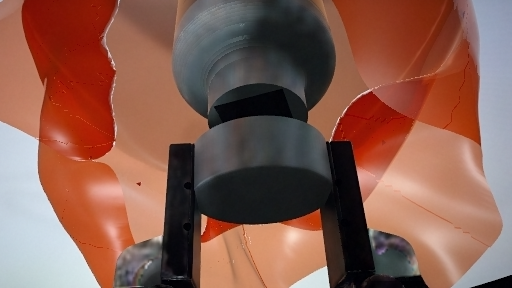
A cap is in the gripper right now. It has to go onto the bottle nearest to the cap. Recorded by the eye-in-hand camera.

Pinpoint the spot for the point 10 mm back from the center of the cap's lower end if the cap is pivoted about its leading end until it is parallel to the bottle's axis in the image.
(261, 182)
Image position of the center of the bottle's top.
(258, 121)
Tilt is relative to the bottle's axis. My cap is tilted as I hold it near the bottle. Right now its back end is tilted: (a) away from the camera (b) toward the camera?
a
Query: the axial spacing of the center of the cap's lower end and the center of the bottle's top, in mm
11.7 mm
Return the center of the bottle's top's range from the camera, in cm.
13.3 cm
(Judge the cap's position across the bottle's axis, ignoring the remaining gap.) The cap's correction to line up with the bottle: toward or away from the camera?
Toward
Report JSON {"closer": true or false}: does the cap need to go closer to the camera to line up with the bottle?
{"closer": true}
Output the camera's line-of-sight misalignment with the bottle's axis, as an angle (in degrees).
47°
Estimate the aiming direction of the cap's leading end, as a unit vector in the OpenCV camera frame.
[-0.06, -0.85, 0.52]
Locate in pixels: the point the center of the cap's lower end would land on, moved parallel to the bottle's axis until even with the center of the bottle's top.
(257, 124)
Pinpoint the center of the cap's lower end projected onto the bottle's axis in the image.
(260, 150)
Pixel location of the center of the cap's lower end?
(259, 154)
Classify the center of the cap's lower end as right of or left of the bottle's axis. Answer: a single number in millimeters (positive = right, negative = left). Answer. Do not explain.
-0.4
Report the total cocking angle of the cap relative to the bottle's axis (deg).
9°
